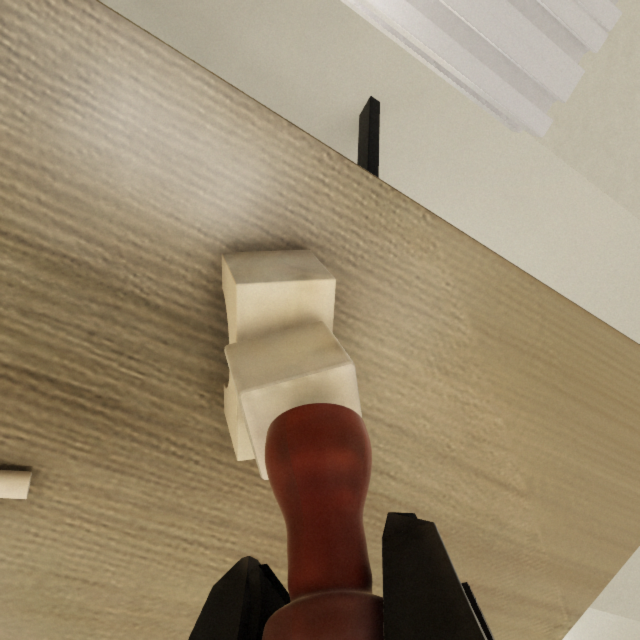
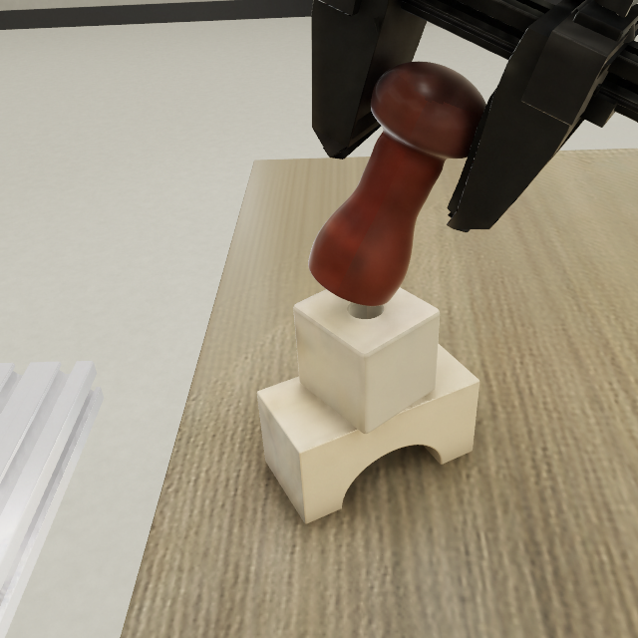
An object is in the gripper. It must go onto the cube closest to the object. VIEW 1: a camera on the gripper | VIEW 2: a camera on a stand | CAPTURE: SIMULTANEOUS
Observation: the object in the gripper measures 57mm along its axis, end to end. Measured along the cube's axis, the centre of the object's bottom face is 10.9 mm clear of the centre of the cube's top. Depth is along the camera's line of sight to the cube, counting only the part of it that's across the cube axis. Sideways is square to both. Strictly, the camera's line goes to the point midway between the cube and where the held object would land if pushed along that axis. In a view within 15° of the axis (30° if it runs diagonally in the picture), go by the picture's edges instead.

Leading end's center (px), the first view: (316, 430)
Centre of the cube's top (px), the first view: (307, 424)
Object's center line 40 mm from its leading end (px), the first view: (332, 604)
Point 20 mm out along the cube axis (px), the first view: (329, 471)
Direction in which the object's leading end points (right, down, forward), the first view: [-0.08, -0.72, 0.69]
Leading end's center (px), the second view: (349, 279)
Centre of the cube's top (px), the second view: (366, 306)
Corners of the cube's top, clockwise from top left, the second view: (290, 303), (368, 267), (444, 309), (363, 353)
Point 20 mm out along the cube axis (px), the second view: (365, 242)
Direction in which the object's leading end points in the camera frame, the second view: [-0.37, 0.78, 0.51]
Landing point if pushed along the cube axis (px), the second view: (350, 314)
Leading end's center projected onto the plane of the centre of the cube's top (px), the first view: (304, 406)
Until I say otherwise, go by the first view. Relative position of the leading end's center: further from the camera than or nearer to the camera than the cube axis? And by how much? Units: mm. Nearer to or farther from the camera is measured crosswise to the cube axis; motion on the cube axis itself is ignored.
Nearer, 5.4 mm
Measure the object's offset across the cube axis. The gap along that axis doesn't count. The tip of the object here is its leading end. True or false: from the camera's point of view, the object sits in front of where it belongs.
True
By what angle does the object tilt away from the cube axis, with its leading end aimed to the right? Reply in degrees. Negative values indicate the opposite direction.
17.5
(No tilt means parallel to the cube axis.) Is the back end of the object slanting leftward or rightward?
It slants leftward.
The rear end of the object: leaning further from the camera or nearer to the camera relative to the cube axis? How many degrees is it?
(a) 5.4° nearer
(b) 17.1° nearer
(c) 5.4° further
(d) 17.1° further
d
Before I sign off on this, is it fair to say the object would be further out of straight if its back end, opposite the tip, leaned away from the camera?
Yes
